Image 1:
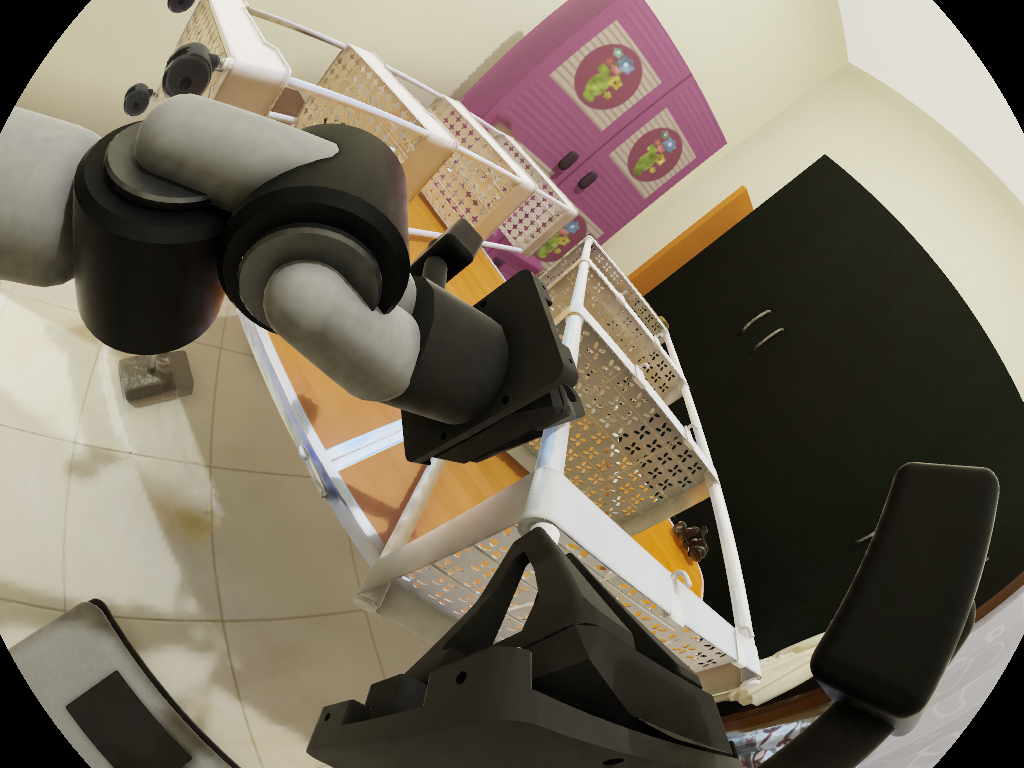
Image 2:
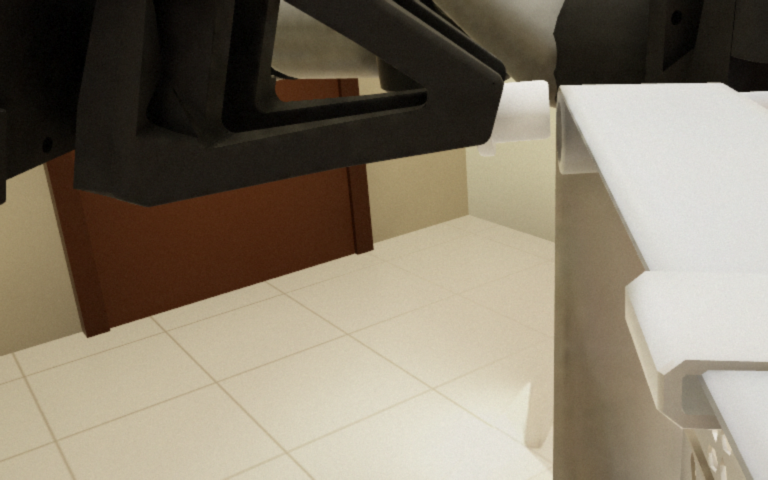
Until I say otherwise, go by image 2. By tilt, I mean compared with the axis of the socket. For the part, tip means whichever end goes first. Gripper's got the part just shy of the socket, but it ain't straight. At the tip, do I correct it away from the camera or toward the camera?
Away

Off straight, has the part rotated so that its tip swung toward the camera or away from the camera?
Toward the camera

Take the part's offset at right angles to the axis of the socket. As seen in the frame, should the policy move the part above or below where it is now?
Below

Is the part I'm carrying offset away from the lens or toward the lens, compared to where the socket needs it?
It's offset toward the lens.
